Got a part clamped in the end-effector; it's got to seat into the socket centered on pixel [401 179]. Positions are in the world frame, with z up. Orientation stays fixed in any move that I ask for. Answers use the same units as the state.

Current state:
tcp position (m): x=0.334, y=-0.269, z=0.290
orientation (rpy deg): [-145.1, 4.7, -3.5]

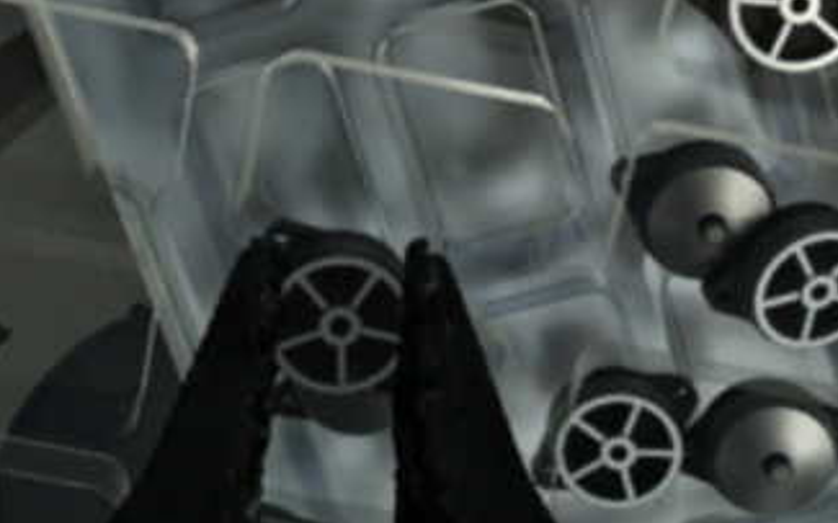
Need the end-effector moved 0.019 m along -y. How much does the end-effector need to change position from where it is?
x=0.000, y=-0.019, z=0.000
